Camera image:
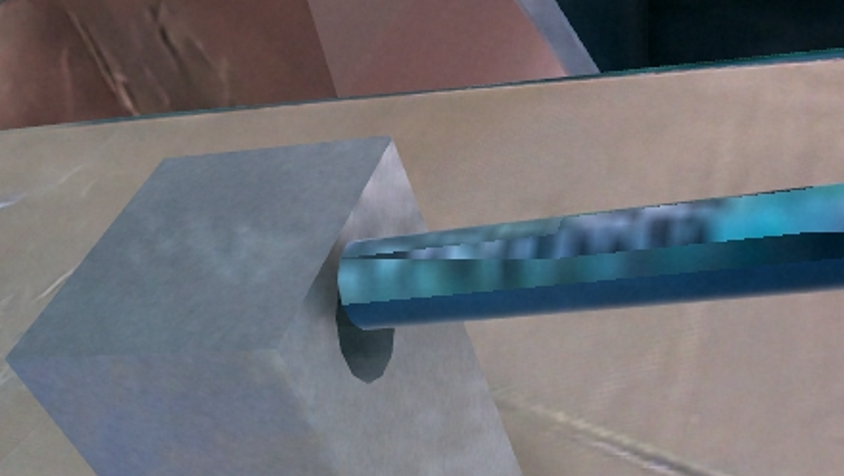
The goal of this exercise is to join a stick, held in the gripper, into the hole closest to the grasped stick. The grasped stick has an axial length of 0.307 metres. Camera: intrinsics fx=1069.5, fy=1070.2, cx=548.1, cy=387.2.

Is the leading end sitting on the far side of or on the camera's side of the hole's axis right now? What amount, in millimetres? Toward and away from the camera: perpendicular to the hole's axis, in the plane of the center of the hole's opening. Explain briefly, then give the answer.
Leading end at (361, 285), hole at (367, 321)
Gap along the axis ≈ 3.0 mm
Pushed straight in, it lands at (337, 286)
Its miss has a component of 27.1 px towards the camera
Scale that way ≈ 4.05 px/mm
Offset = 27.1 / 4.05 = 6.7 mm
Final answer: camera's side, 6.7 mm
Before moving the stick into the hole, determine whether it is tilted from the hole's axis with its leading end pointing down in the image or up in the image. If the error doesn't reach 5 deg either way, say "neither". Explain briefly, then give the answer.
Leading end at (361, 285)
50 mm back along its center line: (804, 240)
If it were straight, that would be at (806, 260)
The difference has a component of 19.5 px up in the image
At about 10.07 px/mm, that's 19.5 / 10.07 = 1.9 mm
Its rear end leans asin(1.9 / 50) = 2° that way, so its leading end points down in the image
Final answer: neither
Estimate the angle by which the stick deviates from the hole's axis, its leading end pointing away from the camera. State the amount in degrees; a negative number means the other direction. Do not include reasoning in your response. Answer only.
1
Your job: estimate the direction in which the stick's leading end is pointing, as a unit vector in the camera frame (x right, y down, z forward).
[-0.94, 0.06, 0.33]
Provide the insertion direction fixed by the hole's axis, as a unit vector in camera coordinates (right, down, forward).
[-0.95, 0.02, 0.31]
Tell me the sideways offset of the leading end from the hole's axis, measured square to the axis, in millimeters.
8.0 mm
